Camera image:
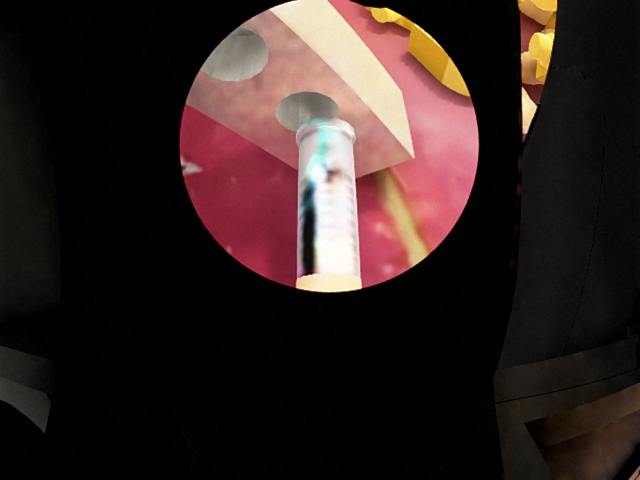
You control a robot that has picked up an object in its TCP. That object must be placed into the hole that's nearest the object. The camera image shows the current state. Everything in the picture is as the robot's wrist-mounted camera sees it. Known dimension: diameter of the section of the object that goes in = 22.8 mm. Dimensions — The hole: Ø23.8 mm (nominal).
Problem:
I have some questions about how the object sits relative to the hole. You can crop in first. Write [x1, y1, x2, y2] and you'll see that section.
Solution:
[170, 0, 490, 320]
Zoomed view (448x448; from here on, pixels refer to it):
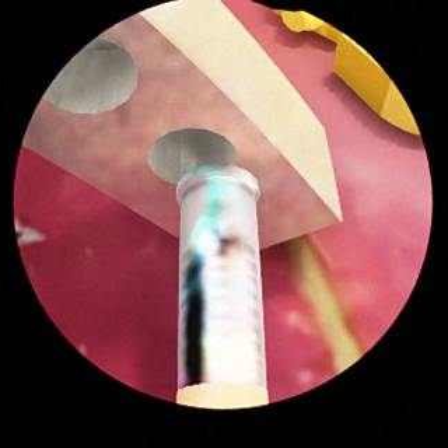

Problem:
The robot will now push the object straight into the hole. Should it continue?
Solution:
Not yet. Move the object 6.8 mm to the left and 9.9 mm toward the viewer. Then push it straight in.

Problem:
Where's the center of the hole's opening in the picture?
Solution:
[192, 159]

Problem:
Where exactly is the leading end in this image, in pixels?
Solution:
[217, 187]

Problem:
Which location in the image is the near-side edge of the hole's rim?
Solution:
[191, 127]

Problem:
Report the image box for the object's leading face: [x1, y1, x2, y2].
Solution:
[176, 161, 259, 210]

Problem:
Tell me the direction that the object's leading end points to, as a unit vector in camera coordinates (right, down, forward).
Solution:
[-0.01, -0.94, 0.33]

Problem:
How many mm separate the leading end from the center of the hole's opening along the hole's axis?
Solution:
2.3 mm

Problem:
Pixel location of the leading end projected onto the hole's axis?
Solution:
[192, 165]

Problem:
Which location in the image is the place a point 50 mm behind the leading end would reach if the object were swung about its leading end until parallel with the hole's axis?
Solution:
[222, 359]

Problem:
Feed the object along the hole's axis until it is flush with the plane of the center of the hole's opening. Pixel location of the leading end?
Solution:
[217, 181]
